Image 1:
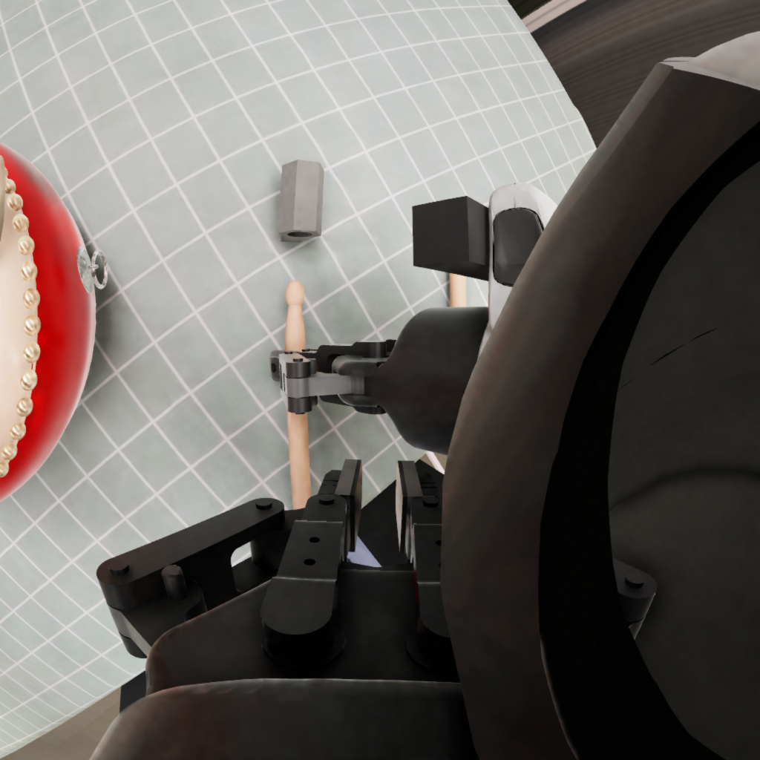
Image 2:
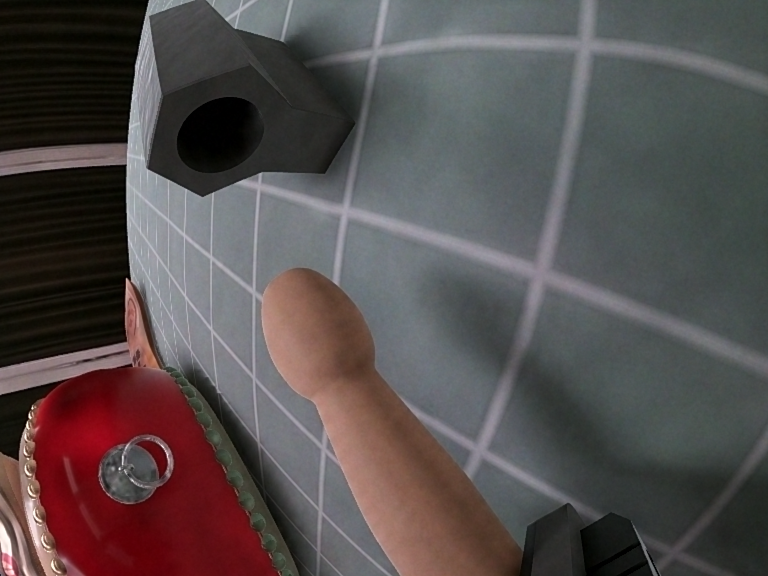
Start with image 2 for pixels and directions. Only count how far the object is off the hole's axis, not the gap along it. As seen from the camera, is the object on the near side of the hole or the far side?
far

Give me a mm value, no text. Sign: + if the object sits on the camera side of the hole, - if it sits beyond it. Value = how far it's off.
-2
